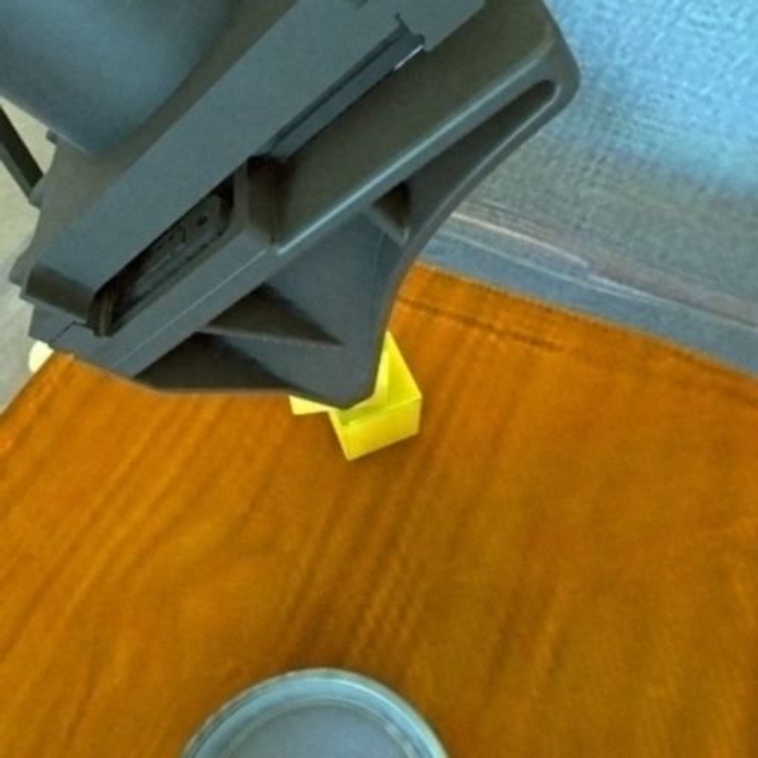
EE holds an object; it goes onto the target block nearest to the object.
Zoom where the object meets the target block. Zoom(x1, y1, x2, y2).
zoom(140, 220, 450, 530)
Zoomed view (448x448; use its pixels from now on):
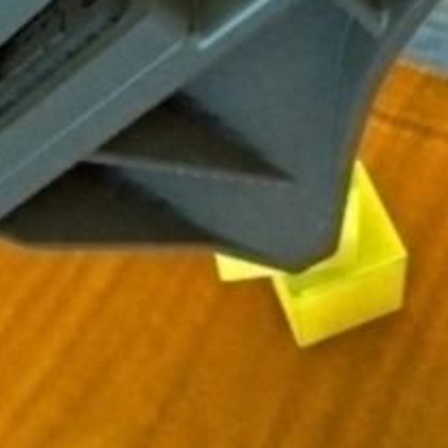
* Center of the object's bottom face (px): (285,220)
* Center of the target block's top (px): (327,225)
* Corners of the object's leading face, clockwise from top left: (214,178), (344,163), (362,266), (221,283)
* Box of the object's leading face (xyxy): [214, 163, 362, 283]
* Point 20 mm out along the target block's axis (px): (324,180)
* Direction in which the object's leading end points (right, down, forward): [0.01, 0.55, 0.83]
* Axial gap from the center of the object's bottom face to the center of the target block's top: 0.006 m
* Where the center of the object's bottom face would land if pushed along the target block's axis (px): (287,234)
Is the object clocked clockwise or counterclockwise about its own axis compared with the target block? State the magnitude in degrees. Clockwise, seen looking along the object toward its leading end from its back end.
15 deg clockwise
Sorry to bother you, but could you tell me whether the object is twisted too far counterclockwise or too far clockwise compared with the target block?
Clockwise
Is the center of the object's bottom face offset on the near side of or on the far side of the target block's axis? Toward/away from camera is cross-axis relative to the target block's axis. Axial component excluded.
Near side
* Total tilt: 4 deg
